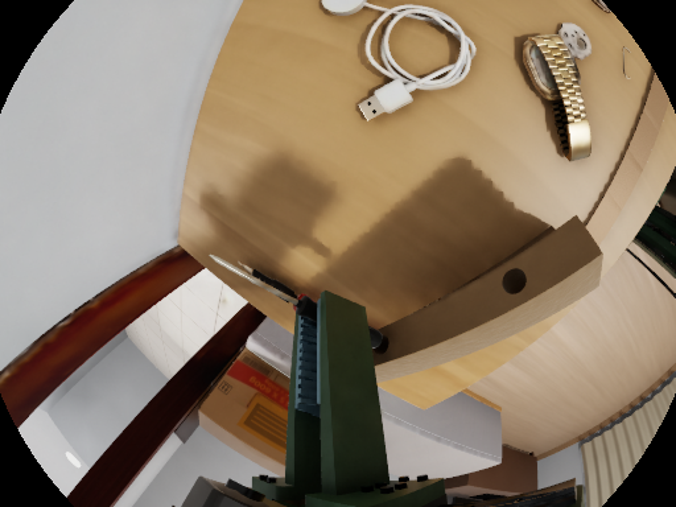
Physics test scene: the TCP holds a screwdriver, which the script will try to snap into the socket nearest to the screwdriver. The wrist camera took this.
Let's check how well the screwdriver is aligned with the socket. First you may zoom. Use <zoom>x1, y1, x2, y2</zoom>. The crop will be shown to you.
<zoom>300, 250, 440, 390</zoom>
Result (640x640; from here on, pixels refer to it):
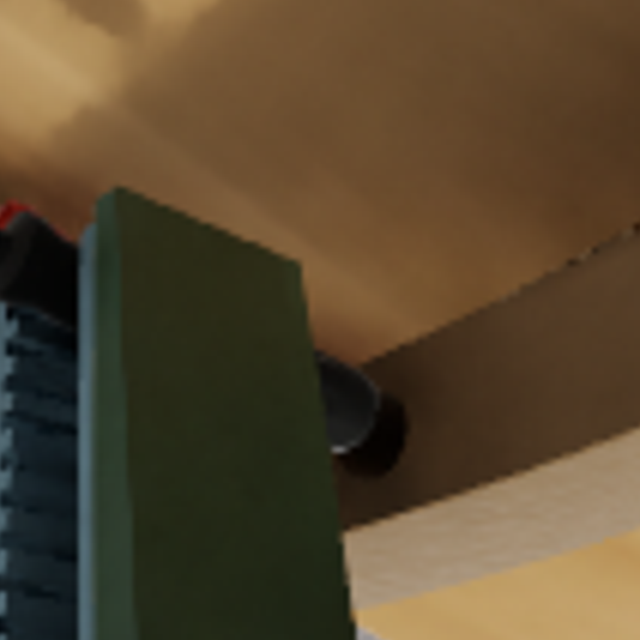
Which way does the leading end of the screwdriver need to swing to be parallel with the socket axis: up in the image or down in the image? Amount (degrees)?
Up, 6°
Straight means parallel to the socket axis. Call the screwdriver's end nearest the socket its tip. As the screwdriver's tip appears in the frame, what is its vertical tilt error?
Tip tilted down
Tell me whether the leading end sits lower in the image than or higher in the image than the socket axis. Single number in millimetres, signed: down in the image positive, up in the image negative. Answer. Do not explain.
-1.7
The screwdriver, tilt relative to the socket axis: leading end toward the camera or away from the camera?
Toward
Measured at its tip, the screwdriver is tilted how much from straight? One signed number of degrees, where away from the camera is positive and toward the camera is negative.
-4°
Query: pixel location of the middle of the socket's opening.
(371, 435)
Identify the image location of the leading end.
(355, 415)
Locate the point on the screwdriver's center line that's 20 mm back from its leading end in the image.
(224, 358)
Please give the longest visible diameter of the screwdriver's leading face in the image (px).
80 px
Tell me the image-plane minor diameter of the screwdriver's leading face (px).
52 px
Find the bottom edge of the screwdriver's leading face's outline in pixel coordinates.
(340, 453)
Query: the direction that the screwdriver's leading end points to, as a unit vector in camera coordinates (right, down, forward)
[0.78, 0.49, 0.40]
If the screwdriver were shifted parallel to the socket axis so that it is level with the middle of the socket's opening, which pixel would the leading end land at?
(374, 421)
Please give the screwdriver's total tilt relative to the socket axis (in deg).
7°
